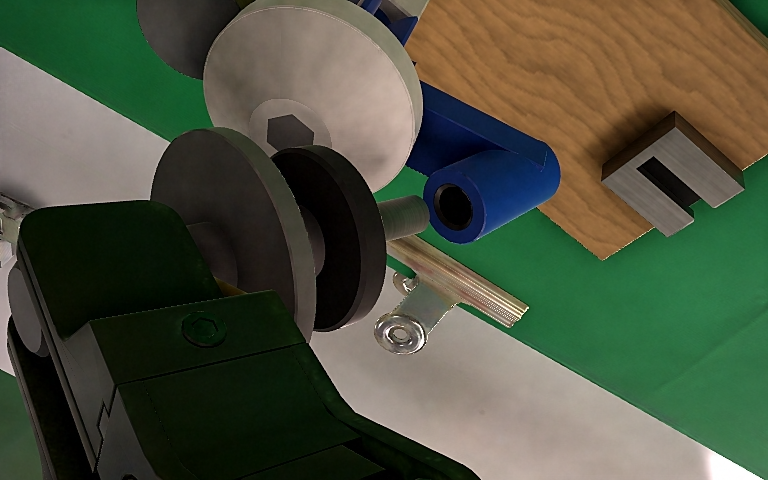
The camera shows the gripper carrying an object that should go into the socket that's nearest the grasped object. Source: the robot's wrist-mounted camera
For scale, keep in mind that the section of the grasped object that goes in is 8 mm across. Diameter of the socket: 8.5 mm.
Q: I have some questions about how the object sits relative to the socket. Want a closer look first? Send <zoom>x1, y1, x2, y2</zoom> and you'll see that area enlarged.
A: <zoom>310, 110, 540, 340</zoom>
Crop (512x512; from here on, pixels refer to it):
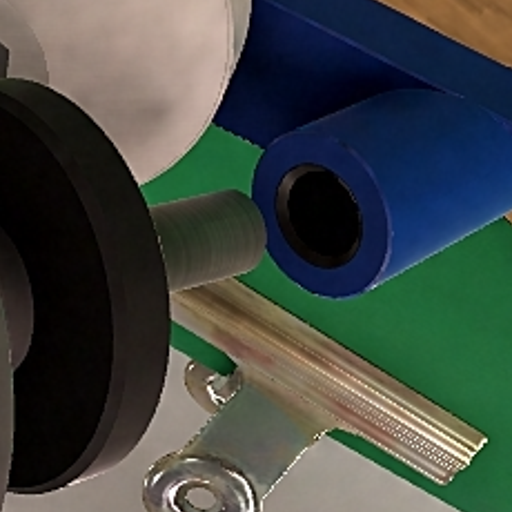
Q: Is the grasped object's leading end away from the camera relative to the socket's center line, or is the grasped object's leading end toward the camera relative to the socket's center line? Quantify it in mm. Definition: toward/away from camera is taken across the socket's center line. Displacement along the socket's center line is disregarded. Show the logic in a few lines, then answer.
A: Leading end at (240, 229), socket at (318, 215)
Gap along the axis ≈ 7.6 mm
Pushed straight in, it lands at (290, 204)
Its miss has a component of 19.8 px away from the camera
Scale that way ≈ 7.71 px/mm
Offset = 19.8 / 7.71 = 2.6 mm
Answer: away, 2.6 mm
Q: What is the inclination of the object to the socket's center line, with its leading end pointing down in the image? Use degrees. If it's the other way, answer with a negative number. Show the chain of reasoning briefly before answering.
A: Leading end at (240, 229)
20 mm back along its center line: (80, 269)
If it were straight, that would be at (94, 305)
The difference has a component of 38.5 px up in the image
At about 11.69 px/mm, that's 38.5 / 11.69 = 3.3 mm
Its rear end leans asin(3.3 / 20) = 9° that way, so its leading end points down in the image
Answer: 9
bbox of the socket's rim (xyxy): [281, 172, 355, 258]
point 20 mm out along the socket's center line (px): (182, 288)
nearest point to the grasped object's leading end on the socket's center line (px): (269, 241)
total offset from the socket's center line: 3.4 mm
